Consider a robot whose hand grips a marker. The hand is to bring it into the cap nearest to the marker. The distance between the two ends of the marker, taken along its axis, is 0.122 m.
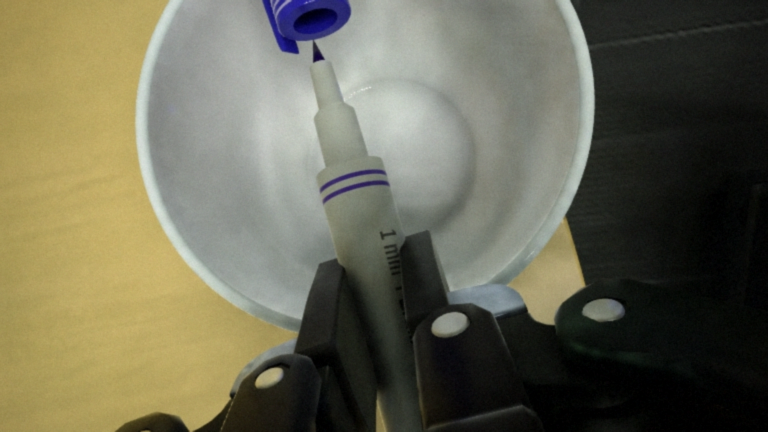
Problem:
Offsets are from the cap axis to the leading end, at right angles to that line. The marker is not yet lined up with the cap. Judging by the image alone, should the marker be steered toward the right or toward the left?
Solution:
Toward the right
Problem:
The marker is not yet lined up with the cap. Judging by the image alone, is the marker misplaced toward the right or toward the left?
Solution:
Toward the left
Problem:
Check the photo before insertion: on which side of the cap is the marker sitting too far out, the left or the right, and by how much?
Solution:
The left, 1.8 mm
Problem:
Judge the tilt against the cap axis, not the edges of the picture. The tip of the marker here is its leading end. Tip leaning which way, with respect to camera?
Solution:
Away from the camera.
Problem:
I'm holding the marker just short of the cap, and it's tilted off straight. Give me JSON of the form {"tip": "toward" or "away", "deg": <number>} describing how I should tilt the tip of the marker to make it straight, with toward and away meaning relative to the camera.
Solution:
{"tip": "toward", "deg": 6}
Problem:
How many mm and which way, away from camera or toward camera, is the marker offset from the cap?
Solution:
1.8 mm away from the camera.
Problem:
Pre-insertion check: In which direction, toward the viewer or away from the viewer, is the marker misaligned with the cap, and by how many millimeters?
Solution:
Away from the viewer, 1.8 mm
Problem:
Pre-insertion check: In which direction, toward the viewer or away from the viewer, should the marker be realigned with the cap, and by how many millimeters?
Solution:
Toward the viewer, 1.8 mm
